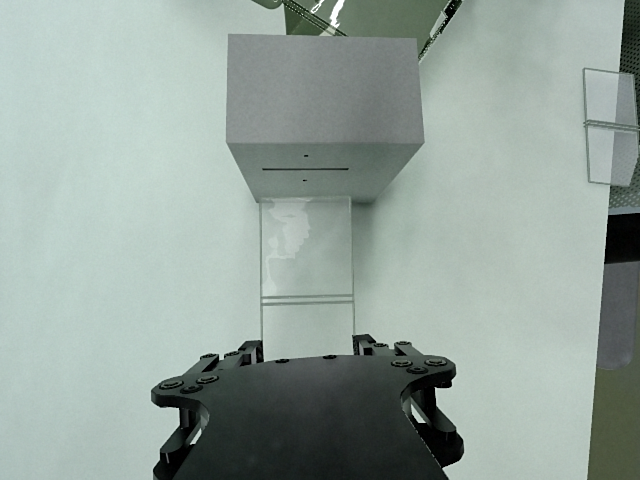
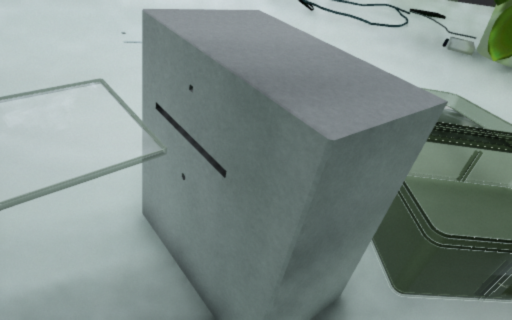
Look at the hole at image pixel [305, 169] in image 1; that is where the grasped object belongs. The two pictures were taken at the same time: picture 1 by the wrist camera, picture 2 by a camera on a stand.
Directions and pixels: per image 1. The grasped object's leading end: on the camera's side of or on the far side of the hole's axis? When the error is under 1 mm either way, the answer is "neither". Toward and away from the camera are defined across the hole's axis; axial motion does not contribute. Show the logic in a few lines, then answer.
Image 1: leading end at (305, 196), hole at (305, 169)
Image 2: leading end at (131, 111), hole at (186, 136)
Let g be the gap along the axis, d the offset away from image 1's camera, and s the offset to the right in image 1
s ≈ -0.3 mm
In image 1 it looks 14.0 mm out along the axis: 0.93 g + 0.36 d = 14.0
In image 2 it looks -11.5 mm across the axis (down is positive): 0.81 d + 0.59 s = -11.5
Solving: g = 20.5 mm, d = -14.0 mm
Answer: camera's side
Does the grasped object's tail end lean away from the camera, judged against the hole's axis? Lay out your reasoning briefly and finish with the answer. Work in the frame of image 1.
If it were straight, the grasped object would be seen about 73° from end-on
It's seen about 78° from end-on
Its tail end leans 78 - 73 = 5° away from the camera, so its leading end points towards the camera
Answer: yes
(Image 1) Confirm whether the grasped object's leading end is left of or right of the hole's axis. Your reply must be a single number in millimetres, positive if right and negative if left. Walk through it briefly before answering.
Leading end at (305, 196), hole at (305, 169)
Gap along the axis ≈ 20.5 mm
Pushed straight in, it lands at (304, 159)
Its miss has a component of 0.5 px left
Scale that way ≈ 1.78 px/mm
Offset = 0.5 / 1.78 = 0.3 mm
Answer: -0.3
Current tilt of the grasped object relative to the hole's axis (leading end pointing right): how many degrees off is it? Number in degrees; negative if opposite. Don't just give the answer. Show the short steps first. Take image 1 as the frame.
Leading end at (305, 196)
50 mm back along its center line: (307, 291)
If it were straight, that would be at (307, 291)
The difference has a component of 0.1 px right
At about 1.95 px/mm, that's 0.1 / 1.95 = 0.1 mm
Its tail end leans asin(0.1 / 50) = 0° that way
Answer: 0
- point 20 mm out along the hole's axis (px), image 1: (306, 202)
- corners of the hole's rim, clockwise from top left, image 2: (155, 101), (226, 171), (225, 178), (155, 108)
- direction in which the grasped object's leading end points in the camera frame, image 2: [0.77, -0.32, 0.55]
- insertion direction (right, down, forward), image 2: [0.76, -0.25, 0.60]
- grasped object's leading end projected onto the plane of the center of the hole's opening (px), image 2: (188, 101)
